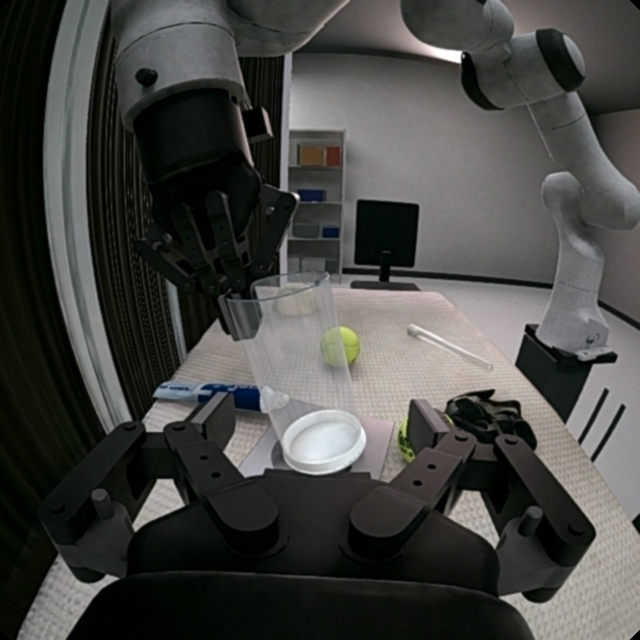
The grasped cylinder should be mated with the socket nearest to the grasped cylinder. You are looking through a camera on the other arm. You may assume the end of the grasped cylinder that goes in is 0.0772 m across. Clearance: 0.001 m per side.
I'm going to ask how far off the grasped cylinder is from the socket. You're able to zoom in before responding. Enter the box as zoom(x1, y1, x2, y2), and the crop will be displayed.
zoom(160, 270, 520, 630)
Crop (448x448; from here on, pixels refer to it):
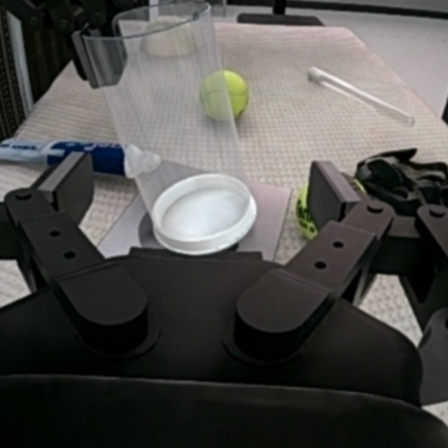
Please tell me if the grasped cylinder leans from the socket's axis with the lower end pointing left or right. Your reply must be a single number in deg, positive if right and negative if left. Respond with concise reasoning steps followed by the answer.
Lower end at (204, 217)
50 mm back along its center line: (188, 164)
If it were straight, that would be at (206, 165)
The difference has a component of 18.2 px left
At about 1.51 px/mm, that's 18.2 / 1.51 = 12.1 mm
Its tail end leans asin(12.1 / 50) = 14° that way, so its lower end points right
Final answer: 14
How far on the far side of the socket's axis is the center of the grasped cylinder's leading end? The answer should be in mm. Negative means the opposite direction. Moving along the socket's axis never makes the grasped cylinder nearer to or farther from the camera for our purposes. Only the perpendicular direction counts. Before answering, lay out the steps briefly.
Lower end at (204, 217), socket at (190, 230)
Gap along the axis ≈ 16.0 mm
Pushed straight in, it lands at (203, 231)
Its miss has a component of 1.1 px towards the camera
Scale that way ≈ 0.94 px/mm
Offset = 1.1 / 0.94 = 1.2 mm
Final answer: -1.2
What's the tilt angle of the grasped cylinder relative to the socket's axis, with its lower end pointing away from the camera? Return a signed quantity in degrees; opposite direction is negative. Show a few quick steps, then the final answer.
Lower end at (204, 217)
50 mm back along its center line: (188, 164)
If it were straight, that would be at (206, 165)
The difference has a component of 2.3 px away from the camera
At about 0.92 px/mm, that's 2.3 / 0.92 = 2.5 mm
Its tail end leans asin(2.5 / 50) = 3° that way, so its lower end points towards the camera
Final answer: -3
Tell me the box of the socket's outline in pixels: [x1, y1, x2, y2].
[138, 196, 241, 270]
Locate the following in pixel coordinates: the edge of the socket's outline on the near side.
(188, 270)
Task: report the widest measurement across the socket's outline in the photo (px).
104 px
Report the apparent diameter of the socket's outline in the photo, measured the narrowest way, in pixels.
74 px
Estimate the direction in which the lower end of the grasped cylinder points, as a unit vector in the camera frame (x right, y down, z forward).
[0.22, 0.92, 0.33]
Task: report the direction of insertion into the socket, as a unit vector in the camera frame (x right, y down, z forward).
[-0.02, 0.92, 0.38]
